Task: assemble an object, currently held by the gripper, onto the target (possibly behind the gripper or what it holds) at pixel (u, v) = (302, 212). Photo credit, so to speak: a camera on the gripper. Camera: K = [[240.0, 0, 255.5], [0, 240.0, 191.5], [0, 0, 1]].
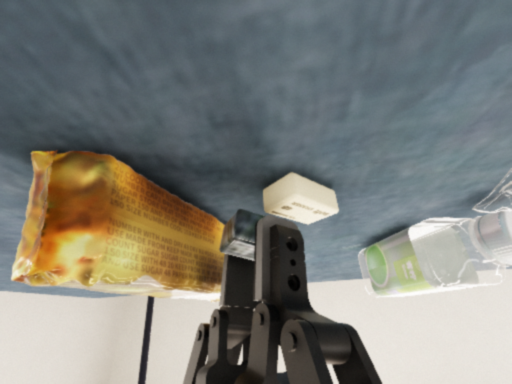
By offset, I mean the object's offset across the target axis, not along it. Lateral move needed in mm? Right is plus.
24.9 mm
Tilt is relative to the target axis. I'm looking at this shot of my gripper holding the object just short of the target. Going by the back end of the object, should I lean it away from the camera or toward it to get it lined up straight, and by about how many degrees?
Away from the camera, 6°
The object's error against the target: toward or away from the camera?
Toward
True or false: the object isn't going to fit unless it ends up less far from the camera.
False
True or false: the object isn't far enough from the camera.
True
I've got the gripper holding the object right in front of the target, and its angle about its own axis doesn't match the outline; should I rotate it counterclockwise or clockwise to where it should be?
Rotate it 15° clockwise.
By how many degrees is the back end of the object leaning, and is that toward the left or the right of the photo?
8°, toward the left.
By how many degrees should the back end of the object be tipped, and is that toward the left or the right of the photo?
8°, toward the right.
